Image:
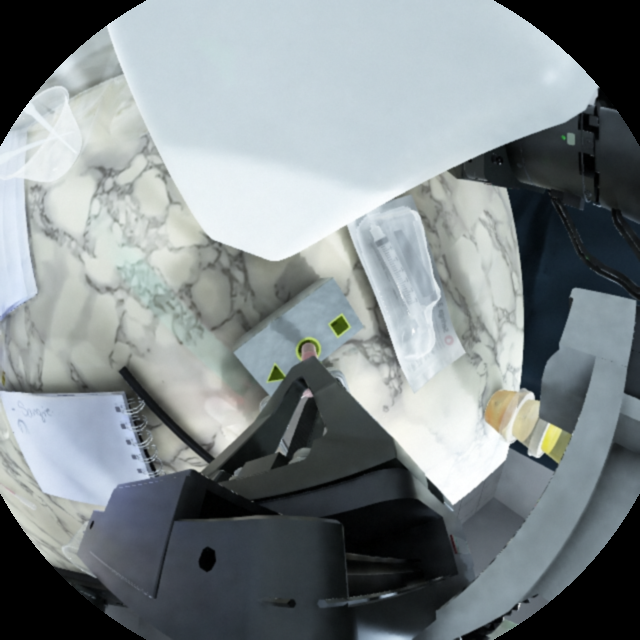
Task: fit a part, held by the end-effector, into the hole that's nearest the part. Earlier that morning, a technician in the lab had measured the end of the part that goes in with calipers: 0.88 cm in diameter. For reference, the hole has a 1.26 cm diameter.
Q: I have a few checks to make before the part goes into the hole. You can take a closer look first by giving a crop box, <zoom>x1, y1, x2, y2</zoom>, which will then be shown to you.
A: <zoom>260, 300, 360, 400</zoom>
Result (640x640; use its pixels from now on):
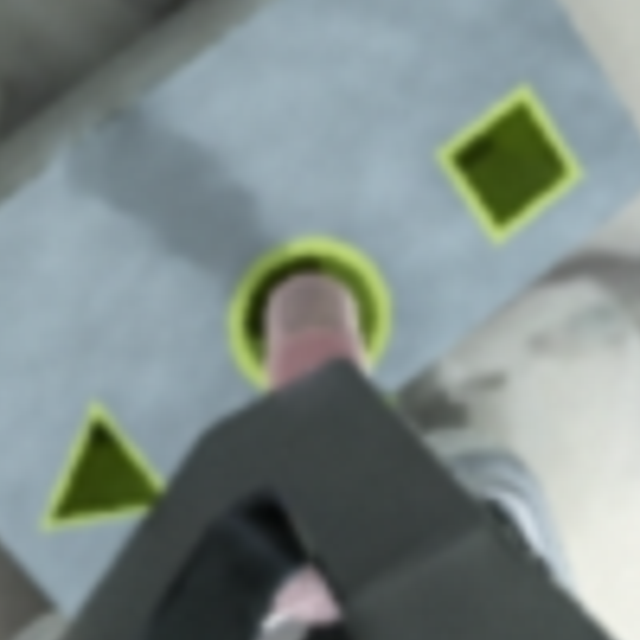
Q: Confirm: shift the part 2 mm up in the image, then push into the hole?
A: No. That move goes the wrong way. Swing the part's back end 12° right and 18° up in the image, pivoting on its leading end. Shift the part 2 mm down in the image. Then guide it straight in.
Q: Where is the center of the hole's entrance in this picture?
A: (311, 321)
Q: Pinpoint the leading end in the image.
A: (310, 311)
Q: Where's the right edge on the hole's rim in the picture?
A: (377, 315)
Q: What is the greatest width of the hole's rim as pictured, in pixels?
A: 138
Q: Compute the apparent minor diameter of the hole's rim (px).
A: 128
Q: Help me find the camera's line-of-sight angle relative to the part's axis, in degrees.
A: 32
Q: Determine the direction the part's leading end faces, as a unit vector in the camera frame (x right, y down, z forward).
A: [-0.09, -0.43, 0.90]
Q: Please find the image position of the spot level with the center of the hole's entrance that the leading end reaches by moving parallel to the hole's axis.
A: (302, 303)
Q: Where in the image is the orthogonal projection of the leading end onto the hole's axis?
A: (319, 328)
